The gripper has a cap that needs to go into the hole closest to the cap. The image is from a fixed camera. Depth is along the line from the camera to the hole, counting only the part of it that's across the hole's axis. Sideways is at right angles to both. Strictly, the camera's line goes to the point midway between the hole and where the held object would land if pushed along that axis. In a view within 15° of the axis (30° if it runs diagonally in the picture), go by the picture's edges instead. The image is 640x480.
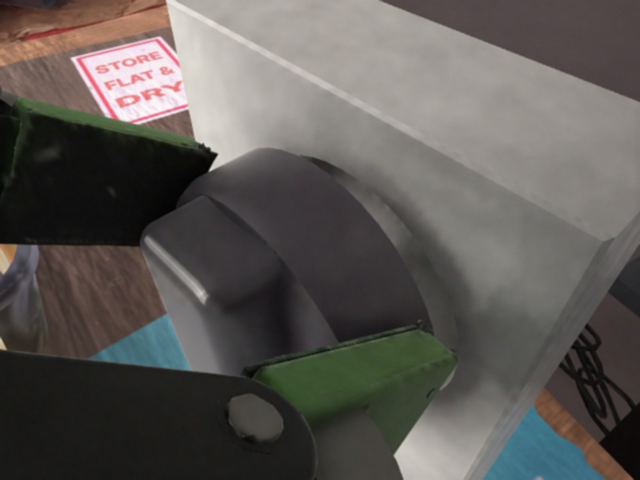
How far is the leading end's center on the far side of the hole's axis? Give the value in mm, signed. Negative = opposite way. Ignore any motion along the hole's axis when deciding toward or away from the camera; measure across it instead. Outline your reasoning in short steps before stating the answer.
Leading end at [321, 282], hole at [343, 281]
Gap along the axis ≈ 7.8 mm
Pushed straight in, it lands at [347, 263]
Its miss has a component of 13.9 px to the near side
Scale that way ≈ 2.12 px/mm
Offset = 13.9 / 2.12 = 6.6 mm
Final answer: -6.6
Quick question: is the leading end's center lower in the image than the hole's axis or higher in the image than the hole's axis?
Higher
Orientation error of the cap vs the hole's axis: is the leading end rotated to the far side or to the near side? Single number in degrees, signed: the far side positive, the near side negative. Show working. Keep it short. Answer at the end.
If it were straight, the cap would be seen about 64° from end-on
It's seen about 65° from end-on
Its rear end leans 65 - 64 = 1° to the far side, so its leading end points to the near side
Final answer: -1
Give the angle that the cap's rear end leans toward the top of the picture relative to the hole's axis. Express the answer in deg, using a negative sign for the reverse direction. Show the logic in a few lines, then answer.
Leading end at [321, 282]
30 mm back along its center line: [201, 367]
If it were straight, that would be at [202, 368]
The difference has a component of 0.9 px toward the top of the picture
At about 5.42 px/mm, that's 0.9 / 5.42 = 0.2 mm
Its rear end leans asin(0.2 / 30) = 0° that way
Final answer: 0
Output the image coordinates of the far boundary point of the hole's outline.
[301, 311]
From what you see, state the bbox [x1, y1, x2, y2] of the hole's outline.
[257, 155, 458, 394]
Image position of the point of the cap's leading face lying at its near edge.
[386, 231]
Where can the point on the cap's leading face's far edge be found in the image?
[282, 312]
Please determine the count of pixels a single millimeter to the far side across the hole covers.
2.0
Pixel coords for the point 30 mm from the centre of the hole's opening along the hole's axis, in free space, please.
[238, 360]
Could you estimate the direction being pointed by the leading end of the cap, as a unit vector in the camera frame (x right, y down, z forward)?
[0.74, -0.49, 0.46]
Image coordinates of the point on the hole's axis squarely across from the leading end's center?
[318, 300]
